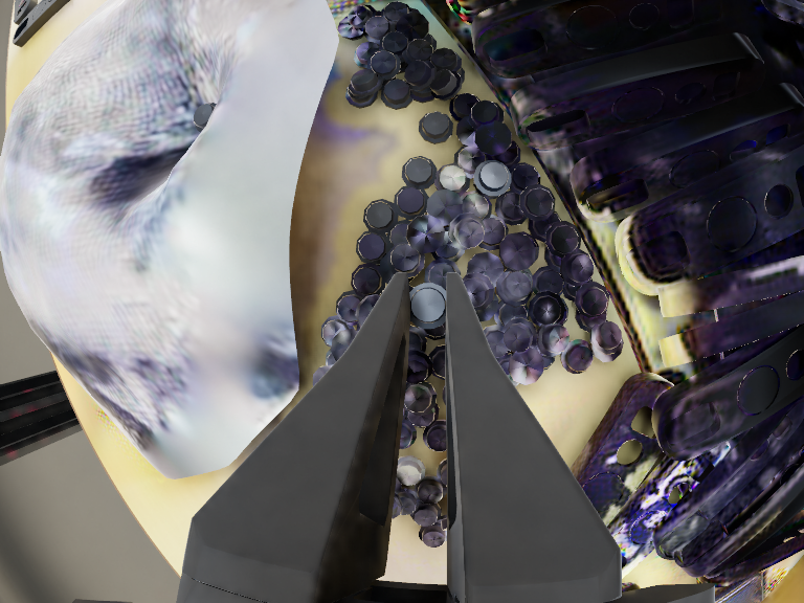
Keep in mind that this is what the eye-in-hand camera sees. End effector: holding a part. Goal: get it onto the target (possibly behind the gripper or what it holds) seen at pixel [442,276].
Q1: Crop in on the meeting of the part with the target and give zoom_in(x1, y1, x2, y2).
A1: zoom_in(360, 210, 500, 350)
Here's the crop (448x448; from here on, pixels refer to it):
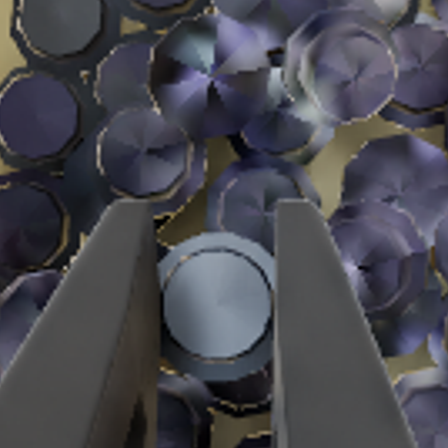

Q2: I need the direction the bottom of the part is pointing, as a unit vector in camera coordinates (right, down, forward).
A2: [0.10, 0.07, 0.99]

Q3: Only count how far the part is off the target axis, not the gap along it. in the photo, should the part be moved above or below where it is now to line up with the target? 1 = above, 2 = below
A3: 1

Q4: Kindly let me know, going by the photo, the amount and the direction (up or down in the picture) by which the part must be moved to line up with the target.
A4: Up, 8.5 mm

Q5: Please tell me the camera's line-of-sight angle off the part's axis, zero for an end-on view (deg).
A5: 3.7°

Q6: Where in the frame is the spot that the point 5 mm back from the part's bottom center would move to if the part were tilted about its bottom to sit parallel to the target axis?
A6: x=216, y=312

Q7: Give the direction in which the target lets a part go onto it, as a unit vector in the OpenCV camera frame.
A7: [0.10, -0.06, 0.99]

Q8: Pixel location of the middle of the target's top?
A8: x=263, y=213

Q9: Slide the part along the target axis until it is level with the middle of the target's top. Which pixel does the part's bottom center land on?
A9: x=225, y=292

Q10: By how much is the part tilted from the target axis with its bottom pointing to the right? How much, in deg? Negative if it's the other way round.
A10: -0.1

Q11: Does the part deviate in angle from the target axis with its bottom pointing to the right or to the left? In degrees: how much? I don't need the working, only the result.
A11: left, 0.1°

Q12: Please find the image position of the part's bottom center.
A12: x=218, y=307

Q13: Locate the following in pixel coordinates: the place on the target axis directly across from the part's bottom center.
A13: x=263, y=212

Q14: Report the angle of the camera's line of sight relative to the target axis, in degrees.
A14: 0.2°

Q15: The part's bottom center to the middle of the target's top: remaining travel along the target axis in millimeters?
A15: Can't tell exactly when looking along the axis: roughly 19 to 33 mm. A side view would help.
